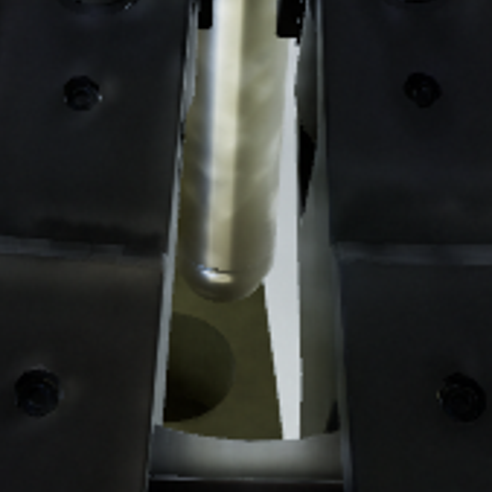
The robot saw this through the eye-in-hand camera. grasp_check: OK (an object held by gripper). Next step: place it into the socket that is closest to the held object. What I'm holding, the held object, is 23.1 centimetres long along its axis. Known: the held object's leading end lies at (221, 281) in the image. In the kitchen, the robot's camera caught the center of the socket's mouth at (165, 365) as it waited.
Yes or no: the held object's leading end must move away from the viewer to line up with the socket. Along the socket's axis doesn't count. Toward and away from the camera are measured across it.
No
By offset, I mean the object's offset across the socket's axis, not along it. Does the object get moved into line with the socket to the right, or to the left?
left
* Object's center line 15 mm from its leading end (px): (228, 179)
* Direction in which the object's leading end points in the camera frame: [-0.04, 0.75, 0.67]
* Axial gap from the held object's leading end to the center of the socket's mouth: 10.4 mm
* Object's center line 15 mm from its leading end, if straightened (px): (224, 179)
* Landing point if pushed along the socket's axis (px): (219, 346)
